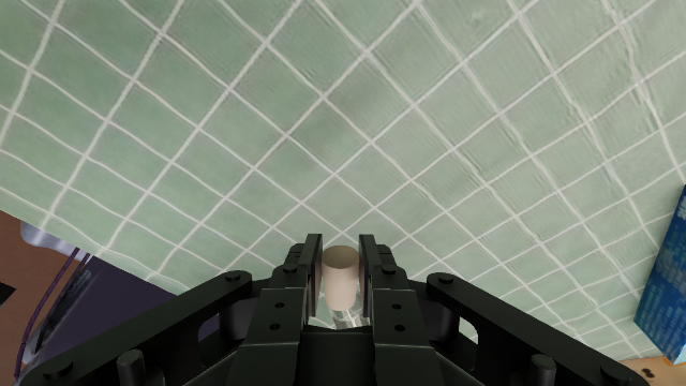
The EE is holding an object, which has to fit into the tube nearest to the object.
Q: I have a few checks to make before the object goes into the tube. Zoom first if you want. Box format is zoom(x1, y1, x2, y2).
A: zoom(280, 220, 390, 330)
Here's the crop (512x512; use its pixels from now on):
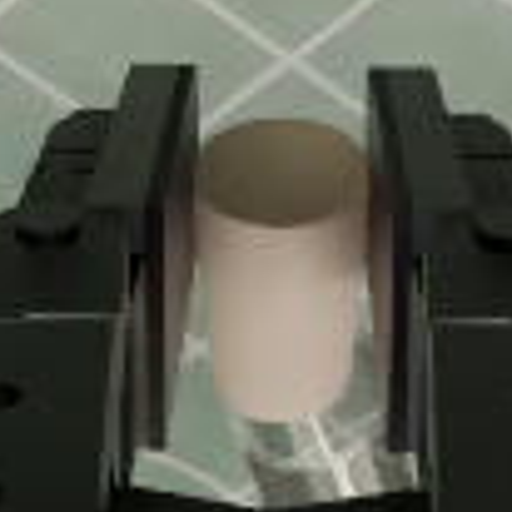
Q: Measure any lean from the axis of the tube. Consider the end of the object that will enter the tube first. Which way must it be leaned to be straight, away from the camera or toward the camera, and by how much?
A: Away from the camera, 7°
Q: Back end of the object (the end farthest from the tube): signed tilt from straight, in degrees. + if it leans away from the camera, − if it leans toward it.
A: 7°
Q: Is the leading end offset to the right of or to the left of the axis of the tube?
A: Left
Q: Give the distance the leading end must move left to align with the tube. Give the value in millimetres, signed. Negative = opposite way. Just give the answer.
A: -2.2
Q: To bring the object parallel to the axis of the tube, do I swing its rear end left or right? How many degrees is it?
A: Left, 16°
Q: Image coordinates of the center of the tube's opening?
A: (307, 387)
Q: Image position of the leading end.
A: (280, 372)
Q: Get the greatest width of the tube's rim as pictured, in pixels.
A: 154 px
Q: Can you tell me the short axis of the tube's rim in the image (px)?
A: 128 px
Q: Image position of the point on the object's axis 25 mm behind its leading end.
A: (281, 188)
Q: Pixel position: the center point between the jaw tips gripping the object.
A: (281, 180)
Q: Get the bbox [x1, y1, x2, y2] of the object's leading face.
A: [210, 324, 351, 425]
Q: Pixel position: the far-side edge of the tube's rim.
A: (285, 328)
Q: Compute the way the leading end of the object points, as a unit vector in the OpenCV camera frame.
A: [-0.01, 0.90, 0.43]
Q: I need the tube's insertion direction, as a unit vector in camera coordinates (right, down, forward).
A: [0.22, 0.78, 0.59]
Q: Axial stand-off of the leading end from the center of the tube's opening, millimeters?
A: 4.1 mm
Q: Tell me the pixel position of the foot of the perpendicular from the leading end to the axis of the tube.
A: (299, 365)
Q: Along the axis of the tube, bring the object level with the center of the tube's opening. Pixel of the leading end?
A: (289, 394)
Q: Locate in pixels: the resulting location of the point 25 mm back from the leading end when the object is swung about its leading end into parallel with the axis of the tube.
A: (224, 228)
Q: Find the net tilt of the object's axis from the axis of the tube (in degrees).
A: 18°
